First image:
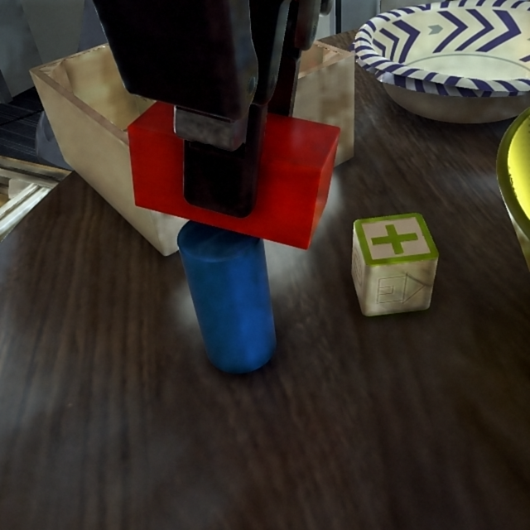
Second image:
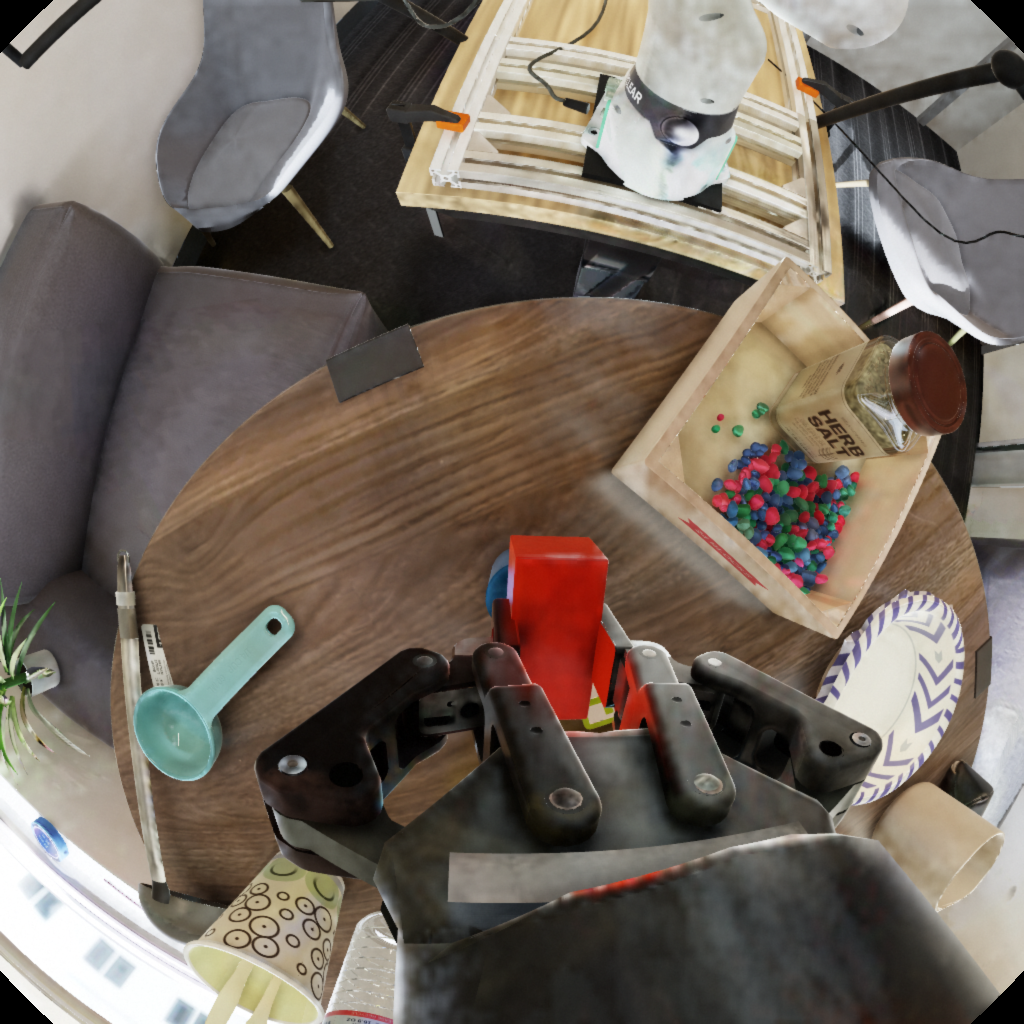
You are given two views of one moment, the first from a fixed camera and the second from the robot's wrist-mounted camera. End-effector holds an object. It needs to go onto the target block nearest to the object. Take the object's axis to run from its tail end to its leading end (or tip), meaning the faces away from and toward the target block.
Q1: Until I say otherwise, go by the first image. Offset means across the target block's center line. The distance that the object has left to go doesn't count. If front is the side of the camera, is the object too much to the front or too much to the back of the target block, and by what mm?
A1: Too much to the back, 6 mm.
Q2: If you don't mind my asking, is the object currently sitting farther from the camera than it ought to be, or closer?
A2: farther
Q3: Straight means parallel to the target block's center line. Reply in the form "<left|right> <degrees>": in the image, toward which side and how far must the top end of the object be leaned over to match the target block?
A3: left 10
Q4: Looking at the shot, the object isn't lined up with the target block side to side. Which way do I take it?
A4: Left
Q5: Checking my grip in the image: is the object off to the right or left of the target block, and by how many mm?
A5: Right, 6 mm
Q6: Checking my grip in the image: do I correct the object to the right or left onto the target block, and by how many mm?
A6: Left, 6 mm
